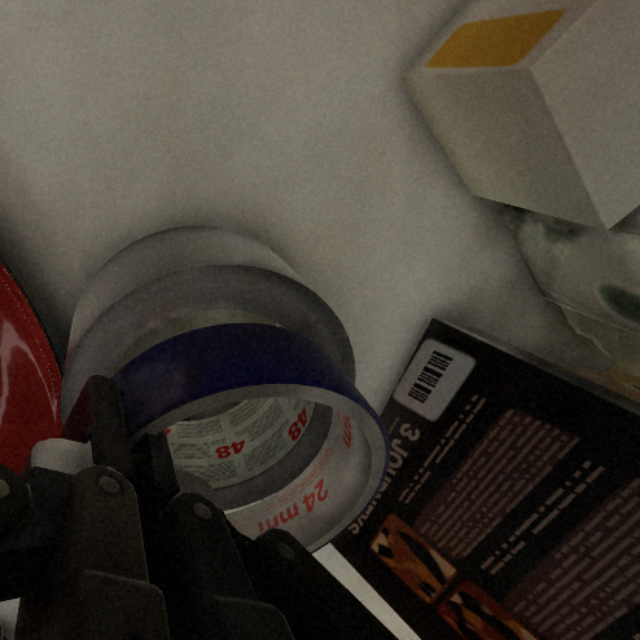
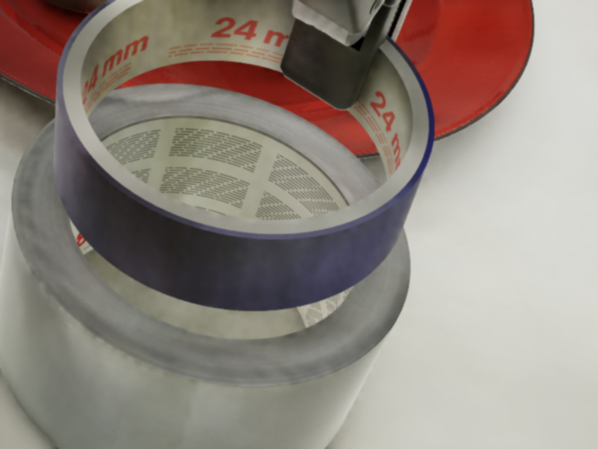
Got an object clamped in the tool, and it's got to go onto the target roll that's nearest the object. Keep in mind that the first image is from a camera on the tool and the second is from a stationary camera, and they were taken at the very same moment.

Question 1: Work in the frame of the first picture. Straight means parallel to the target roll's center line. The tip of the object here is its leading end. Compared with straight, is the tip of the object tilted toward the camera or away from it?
The tip is tilted 7° toward the camera.

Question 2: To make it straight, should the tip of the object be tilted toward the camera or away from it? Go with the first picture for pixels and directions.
The tip should be tilted 7° away from the camera.

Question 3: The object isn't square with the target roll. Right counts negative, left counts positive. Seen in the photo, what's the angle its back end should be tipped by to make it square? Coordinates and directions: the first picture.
2°

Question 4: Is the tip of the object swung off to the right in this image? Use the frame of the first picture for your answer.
No.

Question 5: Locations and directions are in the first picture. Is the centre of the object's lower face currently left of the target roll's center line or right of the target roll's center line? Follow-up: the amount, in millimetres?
left, 1 mm

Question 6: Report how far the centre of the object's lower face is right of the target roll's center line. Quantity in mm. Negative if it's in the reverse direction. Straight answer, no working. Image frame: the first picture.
-1
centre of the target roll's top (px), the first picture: (210, 412)
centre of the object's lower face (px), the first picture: (217, 444)
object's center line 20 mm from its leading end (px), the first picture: (234, 492)
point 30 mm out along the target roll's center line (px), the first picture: (228, 469)
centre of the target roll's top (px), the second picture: (219, 218)
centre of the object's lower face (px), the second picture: (235, 166)
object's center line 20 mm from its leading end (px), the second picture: (247, 107)
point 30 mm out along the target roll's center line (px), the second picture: (249, 131)
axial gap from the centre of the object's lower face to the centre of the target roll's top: 17 mm
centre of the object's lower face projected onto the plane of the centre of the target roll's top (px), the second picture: (218, 215)
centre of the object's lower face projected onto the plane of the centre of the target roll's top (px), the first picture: (208, 413)
